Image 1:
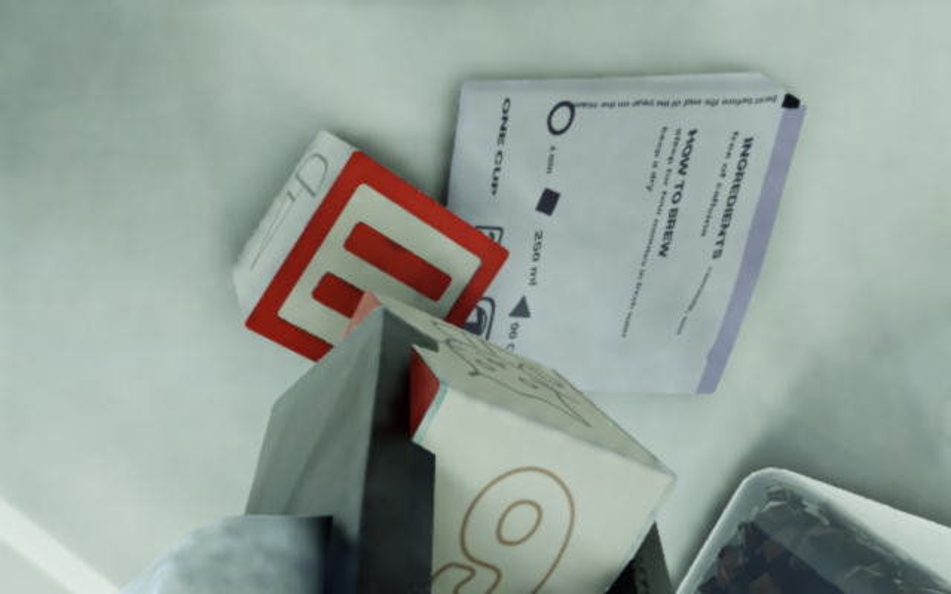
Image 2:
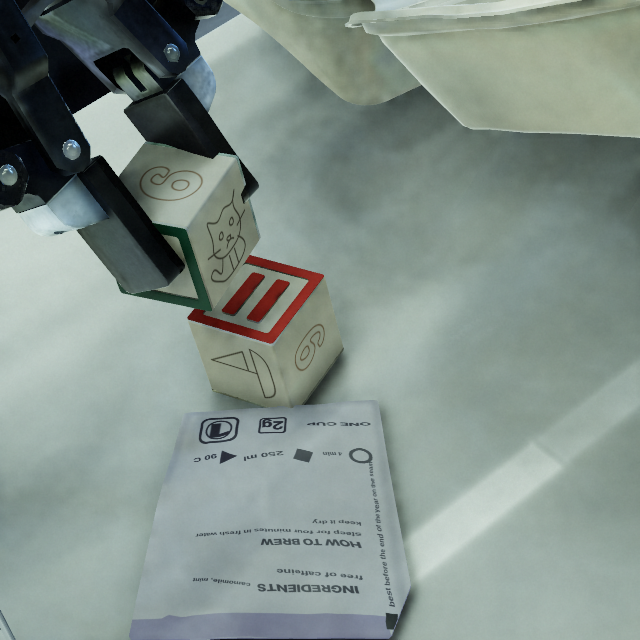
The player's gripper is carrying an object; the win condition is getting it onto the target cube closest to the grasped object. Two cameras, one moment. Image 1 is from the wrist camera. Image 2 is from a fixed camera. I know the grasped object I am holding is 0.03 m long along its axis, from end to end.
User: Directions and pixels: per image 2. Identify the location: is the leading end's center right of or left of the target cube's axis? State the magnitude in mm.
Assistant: left, 14.3 mm

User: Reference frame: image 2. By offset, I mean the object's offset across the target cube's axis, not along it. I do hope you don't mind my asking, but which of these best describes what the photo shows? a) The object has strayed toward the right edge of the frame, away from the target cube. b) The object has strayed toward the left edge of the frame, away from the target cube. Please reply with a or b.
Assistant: b

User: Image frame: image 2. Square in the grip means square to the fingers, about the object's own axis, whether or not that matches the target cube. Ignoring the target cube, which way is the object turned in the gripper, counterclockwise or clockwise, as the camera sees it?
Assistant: It's turned counterclockwise in the gripper.

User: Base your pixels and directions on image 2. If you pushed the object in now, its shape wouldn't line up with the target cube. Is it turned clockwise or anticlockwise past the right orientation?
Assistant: It's turned anticlockwise past it.
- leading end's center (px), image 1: [415, 426]
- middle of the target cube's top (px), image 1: [384, 288]
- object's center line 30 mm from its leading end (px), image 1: [499, 564]
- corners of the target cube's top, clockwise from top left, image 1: [356, 146], [514, 252], [409, 410], [240, 328]
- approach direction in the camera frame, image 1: [-0.35, -0.31, 0.89]
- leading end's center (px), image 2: [191, 265]
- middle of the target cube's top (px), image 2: [255, 295]
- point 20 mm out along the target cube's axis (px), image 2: [239, 244]
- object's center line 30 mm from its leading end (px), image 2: [164, 183]
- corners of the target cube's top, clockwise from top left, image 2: [239, 250], [325, 273], [272, 344], [184, 318]
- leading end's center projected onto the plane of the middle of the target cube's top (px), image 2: [205, 306]
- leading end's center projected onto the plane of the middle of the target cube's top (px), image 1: [387, 378]
